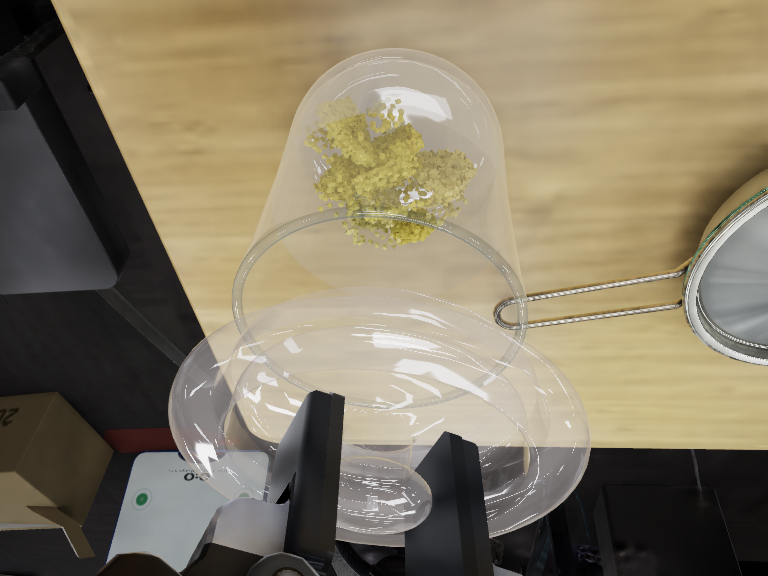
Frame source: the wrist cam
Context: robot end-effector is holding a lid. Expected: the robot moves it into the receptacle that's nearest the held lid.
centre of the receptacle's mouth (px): (378, 326)
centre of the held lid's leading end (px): (382, 392)
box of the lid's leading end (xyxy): [230, 284, 538, 468]
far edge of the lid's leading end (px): (374, 466)
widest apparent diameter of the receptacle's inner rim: 279 px
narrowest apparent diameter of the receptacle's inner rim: 185 px
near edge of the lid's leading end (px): (393, 285)
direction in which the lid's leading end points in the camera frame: [0.09, -0.71, 0.70]
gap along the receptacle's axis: 36 mm
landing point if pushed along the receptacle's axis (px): (391, 283)
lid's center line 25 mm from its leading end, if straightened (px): (373, 493)
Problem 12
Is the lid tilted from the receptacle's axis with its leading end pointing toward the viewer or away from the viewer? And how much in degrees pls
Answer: 0°
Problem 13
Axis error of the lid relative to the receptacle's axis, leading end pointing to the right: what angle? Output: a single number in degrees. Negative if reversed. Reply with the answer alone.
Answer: 1
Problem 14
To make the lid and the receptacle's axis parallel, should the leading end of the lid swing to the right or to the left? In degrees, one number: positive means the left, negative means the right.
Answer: 1
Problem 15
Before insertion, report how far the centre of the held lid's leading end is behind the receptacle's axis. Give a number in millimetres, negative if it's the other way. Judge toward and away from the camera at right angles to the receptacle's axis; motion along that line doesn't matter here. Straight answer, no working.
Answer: -18
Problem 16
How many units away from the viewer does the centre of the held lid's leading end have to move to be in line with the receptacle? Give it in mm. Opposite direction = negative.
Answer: 18
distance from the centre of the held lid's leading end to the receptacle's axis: 18 mm
